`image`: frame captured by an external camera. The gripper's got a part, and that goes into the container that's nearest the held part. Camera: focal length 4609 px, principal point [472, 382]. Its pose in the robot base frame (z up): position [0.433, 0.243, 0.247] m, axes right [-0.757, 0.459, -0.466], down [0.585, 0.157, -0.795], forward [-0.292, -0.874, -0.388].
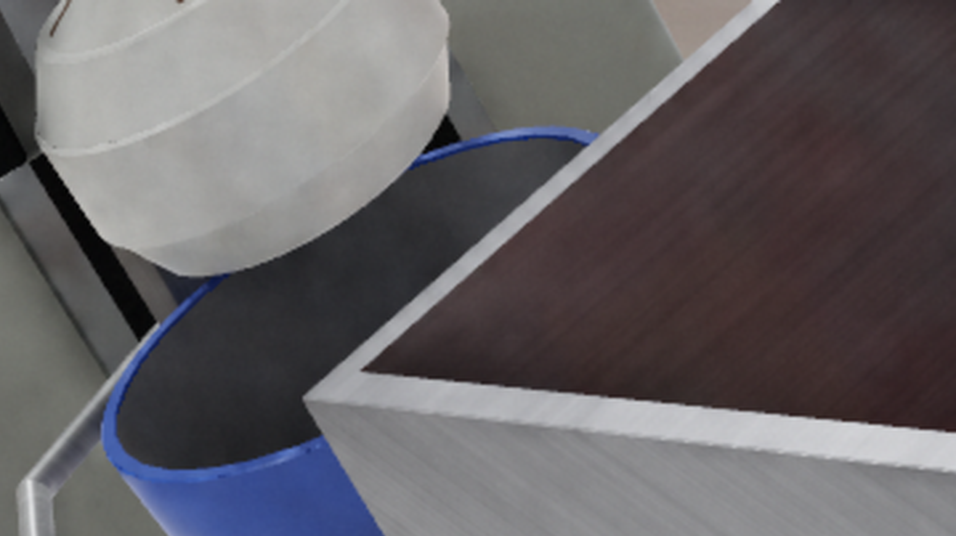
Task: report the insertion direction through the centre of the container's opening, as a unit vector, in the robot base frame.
[0.00, 0.00, -1.00]

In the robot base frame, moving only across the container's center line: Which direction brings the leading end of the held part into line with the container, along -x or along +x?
+x

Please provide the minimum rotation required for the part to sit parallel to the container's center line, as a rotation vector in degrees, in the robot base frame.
[0, -2, 0]

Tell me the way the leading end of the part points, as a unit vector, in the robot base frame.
[-0.04, 0.01, -1.00]

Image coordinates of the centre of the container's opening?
[359, 297]

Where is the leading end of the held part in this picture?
[308, 178]

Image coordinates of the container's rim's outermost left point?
[116, 441]

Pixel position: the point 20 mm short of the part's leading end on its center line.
[213, 32]

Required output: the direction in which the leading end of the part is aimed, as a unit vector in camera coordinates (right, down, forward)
[0.50, 0.77, 0.39]

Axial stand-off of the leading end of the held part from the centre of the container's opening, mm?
14.4 mm

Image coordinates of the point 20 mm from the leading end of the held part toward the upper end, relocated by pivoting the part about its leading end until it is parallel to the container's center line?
[219, 28]

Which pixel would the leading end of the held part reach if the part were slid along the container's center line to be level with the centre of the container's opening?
[370, 283]
